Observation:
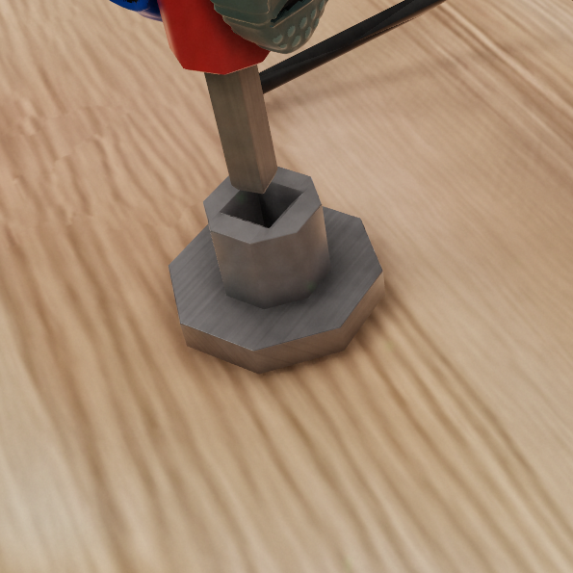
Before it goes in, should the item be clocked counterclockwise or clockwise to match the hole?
clockwise

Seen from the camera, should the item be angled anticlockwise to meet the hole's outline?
No

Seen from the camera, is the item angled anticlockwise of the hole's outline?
Yes
